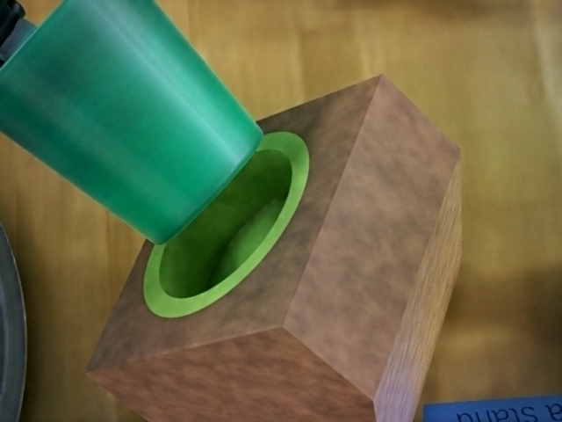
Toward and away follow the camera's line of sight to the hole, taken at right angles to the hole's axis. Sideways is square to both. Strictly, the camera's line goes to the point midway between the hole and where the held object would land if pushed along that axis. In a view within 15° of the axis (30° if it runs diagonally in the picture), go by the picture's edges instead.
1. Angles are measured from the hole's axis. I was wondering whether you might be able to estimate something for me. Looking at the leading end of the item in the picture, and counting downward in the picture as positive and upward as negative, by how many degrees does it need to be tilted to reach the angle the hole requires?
-3°
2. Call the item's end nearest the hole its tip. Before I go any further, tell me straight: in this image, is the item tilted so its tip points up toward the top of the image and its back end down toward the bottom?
No
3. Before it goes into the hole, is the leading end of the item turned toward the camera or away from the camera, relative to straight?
toward
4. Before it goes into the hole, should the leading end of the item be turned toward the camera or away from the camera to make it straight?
away
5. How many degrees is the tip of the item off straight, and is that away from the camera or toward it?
20°, toward the camera
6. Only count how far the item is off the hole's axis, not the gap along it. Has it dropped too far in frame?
No
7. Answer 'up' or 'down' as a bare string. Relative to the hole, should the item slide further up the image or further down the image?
down
